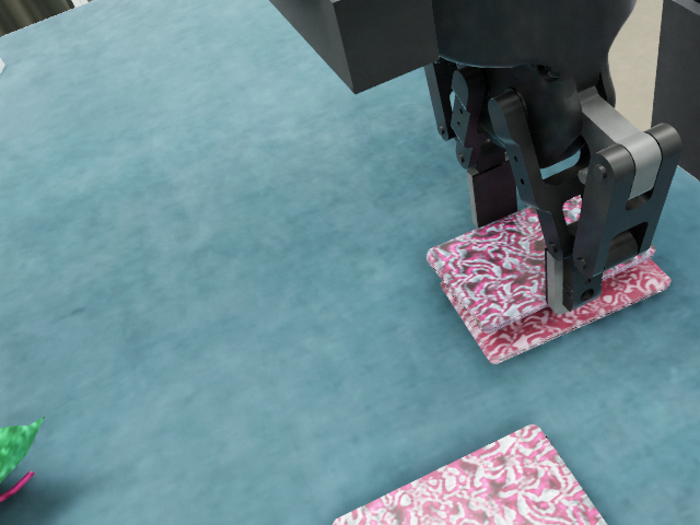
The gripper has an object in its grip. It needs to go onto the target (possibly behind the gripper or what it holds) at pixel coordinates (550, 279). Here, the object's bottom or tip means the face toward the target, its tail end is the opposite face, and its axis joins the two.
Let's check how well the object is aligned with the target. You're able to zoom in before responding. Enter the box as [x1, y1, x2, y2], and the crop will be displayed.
[300, 30, 700, 430]
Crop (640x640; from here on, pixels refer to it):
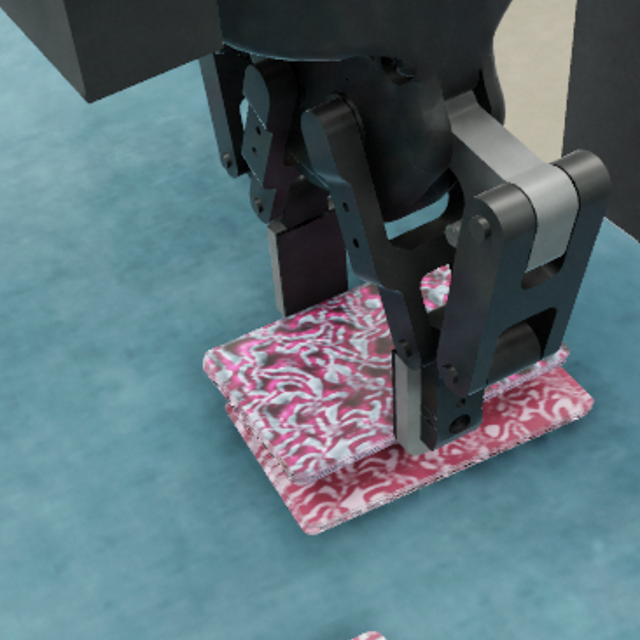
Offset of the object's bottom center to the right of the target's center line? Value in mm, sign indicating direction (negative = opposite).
-6.2
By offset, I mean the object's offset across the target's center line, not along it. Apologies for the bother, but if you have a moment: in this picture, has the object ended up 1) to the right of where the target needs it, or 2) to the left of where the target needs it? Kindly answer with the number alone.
2
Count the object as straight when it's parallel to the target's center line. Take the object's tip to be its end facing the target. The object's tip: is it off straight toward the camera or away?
Toward, by 2°.
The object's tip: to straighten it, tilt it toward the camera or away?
Away, by 2°.
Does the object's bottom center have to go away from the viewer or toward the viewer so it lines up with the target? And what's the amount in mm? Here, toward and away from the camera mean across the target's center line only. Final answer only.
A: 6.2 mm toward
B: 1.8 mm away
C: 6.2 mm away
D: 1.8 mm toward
A
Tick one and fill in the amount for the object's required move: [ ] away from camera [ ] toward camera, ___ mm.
Toward camera, 6.2 mm
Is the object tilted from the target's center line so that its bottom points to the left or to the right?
left
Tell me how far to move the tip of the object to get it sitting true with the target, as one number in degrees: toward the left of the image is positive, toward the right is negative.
-3°
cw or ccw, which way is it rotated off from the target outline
ccw
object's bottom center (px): [377, 362]
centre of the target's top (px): [400, 399]
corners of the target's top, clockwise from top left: [222, 394], [479, 286], [600, 404], [309, 530]
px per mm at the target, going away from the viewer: 2.5
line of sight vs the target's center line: 42°
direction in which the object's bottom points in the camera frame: [0.18, 0.70, 0.69]
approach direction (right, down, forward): [0.23, 0.68, 0.69]
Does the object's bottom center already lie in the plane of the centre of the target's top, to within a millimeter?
no
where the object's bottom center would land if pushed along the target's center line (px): [378, 384]
